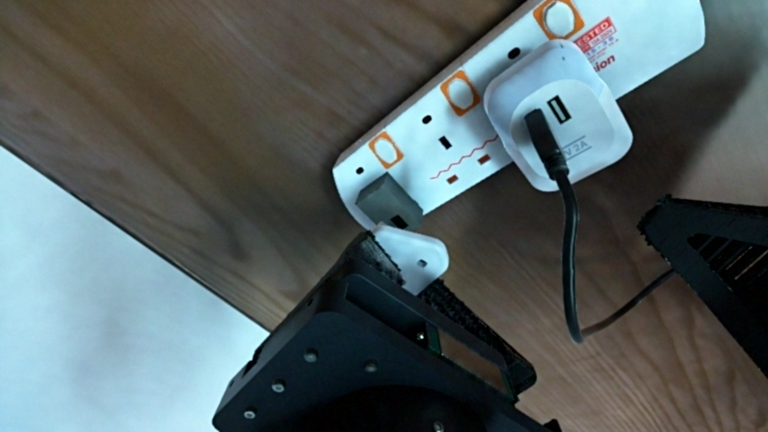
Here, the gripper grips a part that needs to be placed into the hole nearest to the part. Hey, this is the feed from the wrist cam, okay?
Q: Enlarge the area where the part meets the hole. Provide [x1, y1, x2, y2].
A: [350, 190, 450, 290]
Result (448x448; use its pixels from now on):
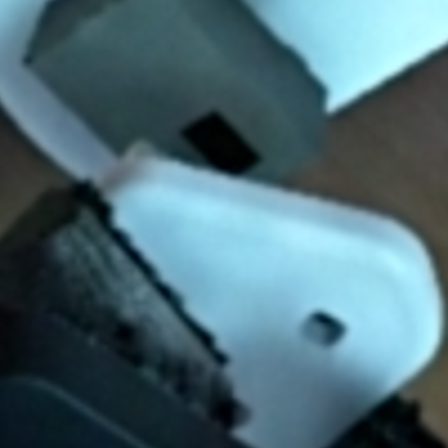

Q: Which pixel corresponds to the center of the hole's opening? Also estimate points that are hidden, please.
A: (221, 145)

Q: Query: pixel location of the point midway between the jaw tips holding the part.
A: (198, 324)

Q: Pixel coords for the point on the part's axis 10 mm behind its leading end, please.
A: (146, 203)

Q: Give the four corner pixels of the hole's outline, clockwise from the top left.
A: (178, 131), (215, 108), (264, 160), (227, 181)

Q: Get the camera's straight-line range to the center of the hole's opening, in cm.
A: 22.8 cm

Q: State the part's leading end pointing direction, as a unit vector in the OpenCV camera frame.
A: [0.15, -0.57, 0.81]

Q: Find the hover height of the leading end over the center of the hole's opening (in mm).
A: 11.9 mm

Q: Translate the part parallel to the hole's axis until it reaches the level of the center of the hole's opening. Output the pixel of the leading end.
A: (170, 104)

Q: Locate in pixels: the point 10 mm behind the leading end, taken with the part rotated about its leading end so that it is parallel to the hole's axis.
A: (145, 204)

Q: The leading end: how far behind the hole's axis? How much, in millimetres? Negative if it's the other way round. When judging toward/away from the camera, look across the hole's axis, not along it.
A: -5.1

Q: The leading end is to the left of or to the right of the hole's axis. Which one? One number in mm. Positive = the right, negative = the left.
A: -8.1

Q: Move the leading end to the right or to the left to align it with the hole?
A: right

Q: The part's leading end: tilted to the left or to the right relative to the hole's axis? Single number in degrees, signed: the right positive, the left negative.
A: -1

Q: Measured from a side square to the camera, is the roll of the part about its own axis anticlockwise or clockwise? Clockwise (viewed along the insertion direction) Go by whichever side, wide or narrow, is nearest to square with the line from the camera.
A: clockwise

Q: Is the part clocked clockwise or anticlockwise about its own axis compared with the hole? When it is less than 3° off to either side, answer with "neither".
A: anticlockwise

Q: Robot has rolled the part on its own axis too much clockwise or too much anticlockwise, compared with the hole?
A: anticlockwise

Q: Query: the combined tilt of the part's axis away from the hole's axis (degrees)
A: 1°
